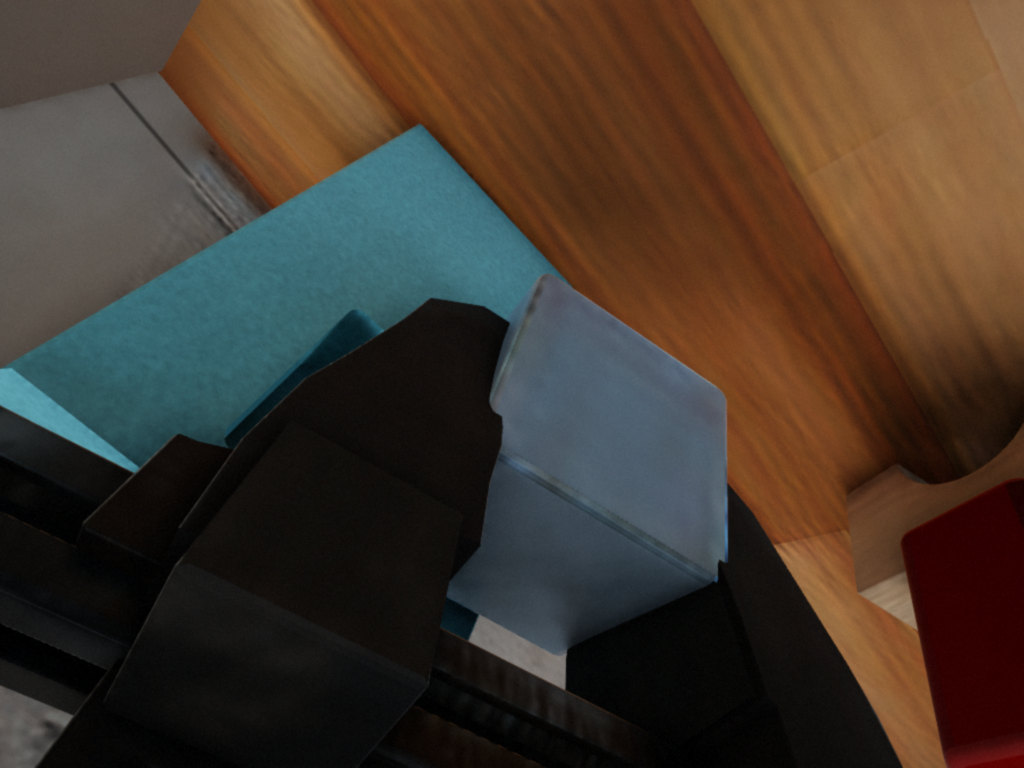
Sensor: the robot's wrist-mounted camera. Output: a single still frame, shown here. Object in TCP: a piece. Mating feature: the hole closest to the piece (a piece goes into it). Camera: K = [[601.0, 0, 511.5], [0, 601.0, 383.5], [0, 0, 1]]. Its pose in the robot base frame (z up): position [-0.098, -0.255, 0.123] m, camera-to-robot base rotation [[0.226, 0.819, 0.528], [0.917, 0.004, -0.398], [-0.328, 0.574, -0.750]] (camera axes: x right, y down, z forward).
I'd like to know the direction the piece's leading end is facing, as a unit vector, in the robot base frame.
[0.69, -0.72, -0.03]

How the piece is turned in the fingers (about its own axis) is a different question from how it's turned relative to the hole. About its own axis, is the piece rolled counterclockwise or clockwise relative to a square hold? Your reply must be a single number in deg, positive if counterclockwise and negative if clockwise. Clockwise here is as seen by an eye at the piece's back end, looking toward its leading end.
-1

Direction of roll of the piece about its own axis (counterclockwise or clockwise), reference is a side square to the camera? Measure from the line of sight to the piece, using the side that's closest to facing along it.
counterclockwise

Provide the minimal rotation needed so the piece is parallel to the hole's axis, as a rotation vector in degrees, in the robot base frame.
[-2, -1, -11]

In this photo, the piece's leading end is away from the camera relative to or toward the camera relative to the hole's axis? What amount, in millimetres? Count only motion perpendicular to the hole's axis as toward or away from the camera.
away, 7.4 mm

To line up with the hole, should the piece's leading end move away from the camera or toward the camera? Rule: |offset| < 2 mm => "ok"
toward

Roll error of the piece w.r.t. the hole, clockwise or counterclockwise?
counterclockwise

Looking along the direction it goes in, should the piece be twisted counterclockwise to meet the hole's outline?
No.

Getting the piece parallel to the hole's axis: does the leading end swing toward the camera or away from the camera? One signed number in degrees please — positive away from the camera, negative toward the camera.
-6

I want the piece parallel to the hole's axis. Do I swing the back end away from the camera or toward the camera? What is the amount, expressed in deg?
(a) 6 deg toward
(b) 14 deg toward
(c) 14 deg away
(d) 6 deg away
d

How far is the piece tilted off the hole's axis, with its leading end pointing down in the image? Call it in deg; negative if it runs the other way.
9

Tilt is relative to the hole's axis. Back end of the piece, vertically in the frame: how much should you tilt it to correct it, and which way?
9°, down
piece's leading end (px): (498, 516)
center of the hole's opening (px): (384, 440)
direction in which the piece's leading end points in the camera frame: [-0.50, 0.54, 0.68]
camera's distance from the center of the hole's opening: 8.7 cm
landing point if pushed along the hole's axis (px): (479, 525)
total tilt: 11 deg
